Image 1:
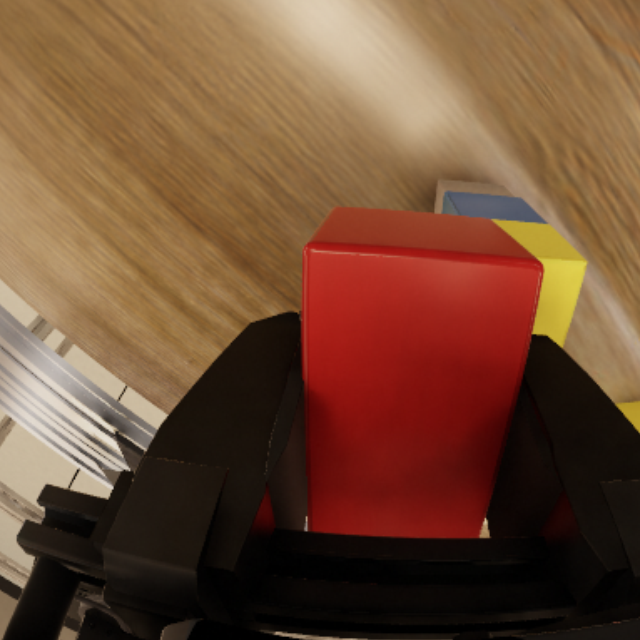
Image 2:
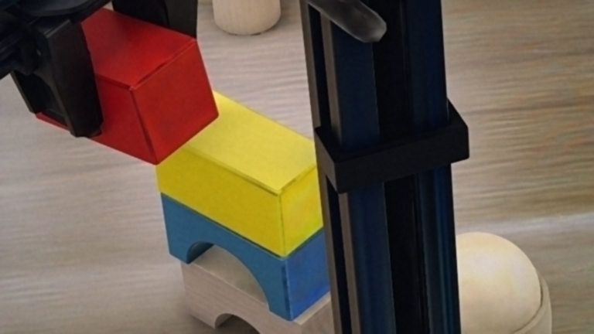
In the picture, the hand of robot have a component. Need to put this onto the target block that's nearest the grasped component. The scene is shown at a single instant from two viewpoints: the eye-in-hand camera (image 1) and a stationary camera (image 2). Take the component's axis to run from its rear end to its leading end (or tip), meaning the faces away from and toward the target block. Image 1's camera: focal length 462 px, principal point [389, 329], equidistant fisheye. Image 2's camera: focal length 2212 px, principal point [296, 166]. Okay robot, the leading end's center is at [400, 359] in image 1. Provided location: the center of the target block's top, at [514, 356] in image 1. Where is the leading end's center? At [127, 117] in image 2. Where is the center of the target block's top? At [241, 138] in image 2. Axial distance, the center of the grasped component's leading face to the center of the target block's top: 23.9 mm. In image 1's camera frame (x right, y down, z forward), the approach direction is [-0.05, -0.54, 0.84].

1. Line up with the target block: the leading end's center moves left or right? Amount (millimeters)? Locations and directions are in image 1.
Right, 26.3 mm
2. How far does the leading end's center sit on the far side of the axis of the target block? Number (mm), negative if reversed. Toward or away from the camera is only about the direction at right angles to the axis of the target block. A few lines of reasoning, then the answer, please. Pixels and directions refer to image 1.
Image 1: leading end at [400, 359], target block at [514, 356]
Image 2: leading end at [127, 117], target block at [241, 138]
Let g be the gap along the axis, d the offset away from image 1's camera, and s the offset to the right in image 1
s ≈ -26.3 mm
In image 1 it looks -9.1 mm out along the axis: 0.65 g + 0.75 d + 0.12 s = -9.1
In image 2 it looks 11.1 mm out along the axis: 0.79 g - 0.25 d + 0.56 s = 11.1
Solving: g = 23.7 mm, d = -28.5 mm
Answer: -28.5
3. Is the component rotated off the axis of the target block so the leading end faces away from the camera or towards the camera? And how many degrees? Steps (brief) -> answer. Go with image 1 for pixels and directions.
If it were straight, the component would be seen about 37° from end-on
It's seen about 27° from end-on
Its rear end leans 37 - 27 = 10° towards the camera, so its leading end points away from the camera
Answer: Away, 10°
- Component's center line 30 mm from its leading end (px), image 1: [405, 451]
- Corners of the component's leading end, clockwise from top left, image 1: [330, 205], [494, 218], [452, 474], [325, 467]
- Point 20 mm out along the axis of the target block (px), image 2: [235, 91]
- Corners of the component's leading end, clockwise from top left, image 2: [34, 119], [99, 71], [222, 116], [156, 167]
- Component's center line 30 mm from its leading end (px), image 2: [102, 42]
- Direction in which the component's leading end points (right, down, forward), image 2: [0.22, 0.79, 0.57]
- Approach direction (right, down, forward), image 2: [0.07, 0.77, 0.63]
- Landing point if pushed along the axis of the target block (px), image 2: [135, 173]
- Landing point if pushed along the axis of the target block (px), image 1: [393, 302]
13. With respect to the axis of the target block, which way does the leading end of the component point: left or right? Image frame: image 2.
Right
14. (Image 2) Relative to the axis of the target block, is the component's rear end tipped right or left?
Left
